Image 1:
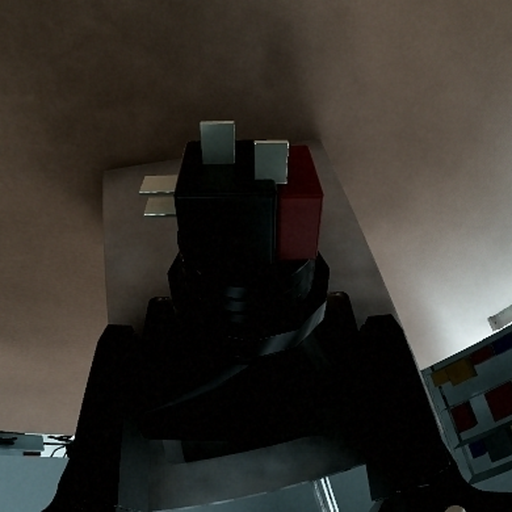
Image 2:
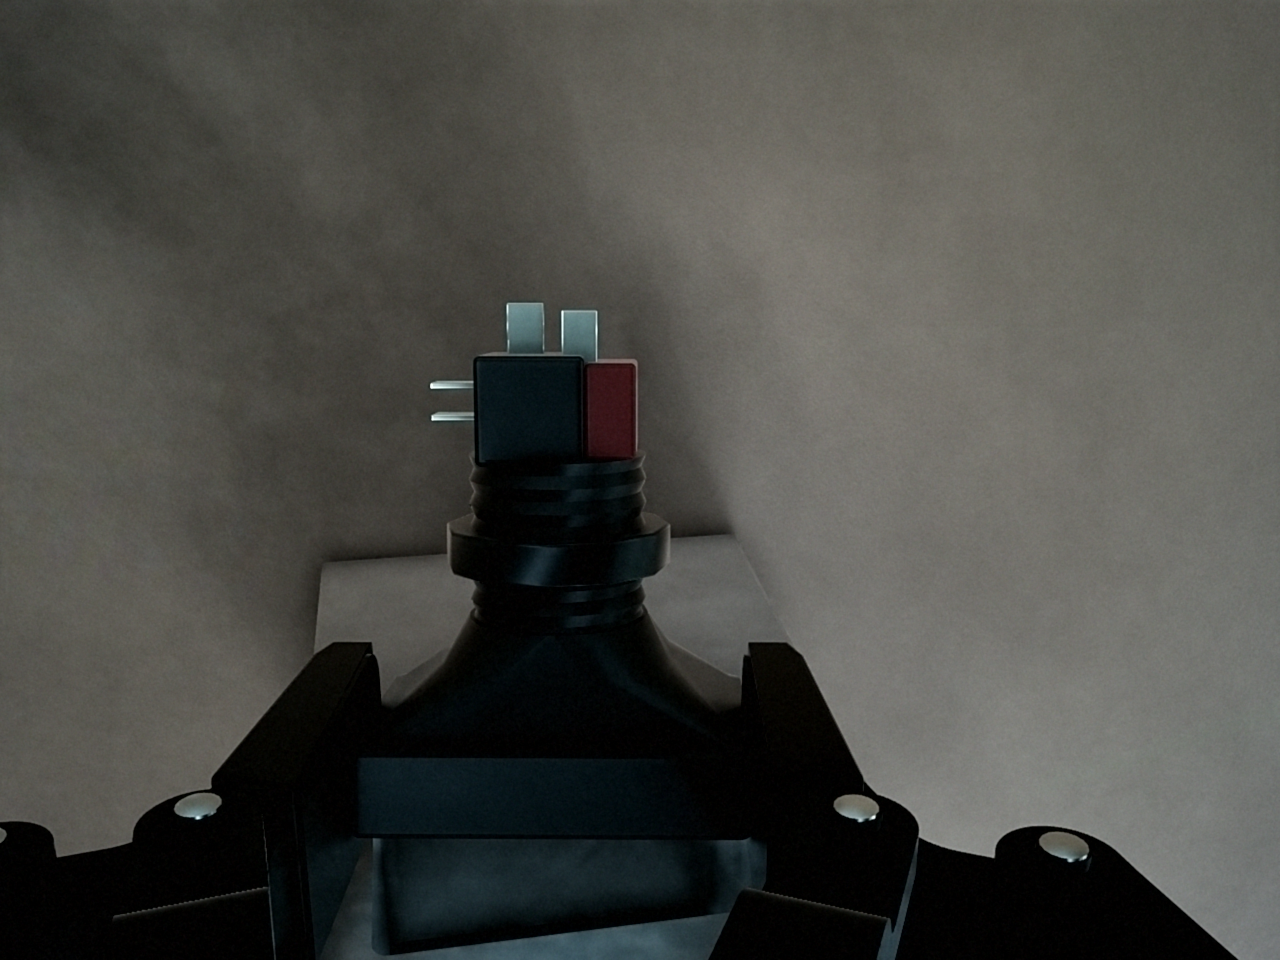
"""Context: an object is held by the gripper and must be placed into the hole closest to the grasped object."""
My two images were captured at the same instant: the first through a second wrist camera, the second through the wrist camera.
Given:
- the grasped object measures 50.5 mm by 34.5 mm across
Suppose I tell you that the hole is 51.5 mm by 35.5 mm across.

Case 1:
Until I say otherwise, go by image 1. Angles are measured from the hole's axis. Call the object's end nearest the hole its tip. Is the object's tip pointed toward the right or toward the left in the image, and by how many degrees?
Toward the right, 3°
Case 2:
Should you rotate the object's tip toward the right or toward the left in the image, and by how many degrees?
Toward the left, 3°
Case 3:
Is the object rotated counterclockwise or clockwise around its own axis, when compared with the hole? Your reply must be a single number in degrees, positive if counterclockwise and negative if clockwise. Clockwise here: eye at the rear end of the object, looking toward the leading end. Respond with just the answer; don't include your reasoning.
-11
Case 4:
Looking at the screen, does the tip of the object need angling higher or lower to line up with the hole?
Higher
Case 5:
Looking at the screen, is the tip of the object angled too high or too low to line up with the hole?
Too low
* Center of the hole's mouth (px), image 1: (251, 382)
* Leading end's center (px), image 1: (251, 376)
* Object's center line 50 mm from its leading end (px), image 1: (247, 209)
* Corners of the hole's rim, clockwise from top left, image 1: (145, 337), (324, 301), (364, 418), (167, 465)
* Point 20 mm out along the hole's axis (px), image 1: (253, 363)
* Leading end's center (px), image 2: (560, 786)
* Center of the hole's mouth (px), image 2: (562, 833)
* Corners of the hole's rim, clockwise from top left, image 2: (374, 769), (712, 736), (776, 906), (371, 957)
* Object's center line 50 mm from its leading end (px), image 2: (557, 418)
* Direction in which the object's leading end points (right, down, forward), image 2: [0.00, 0.99, 0.14]
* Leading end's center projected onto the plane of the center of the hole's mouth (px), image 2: (561, 835)
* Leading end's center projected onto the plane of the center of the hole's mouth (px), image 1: (251, 383)
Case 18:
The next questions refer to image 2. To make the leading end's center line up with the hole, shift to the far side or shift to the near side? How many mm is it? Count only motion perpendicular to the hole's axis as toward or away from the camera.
Far side, 0.4 mm
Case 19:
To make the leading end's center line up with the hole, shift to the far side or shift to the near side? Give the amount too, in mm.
Far side, 0.4 mm
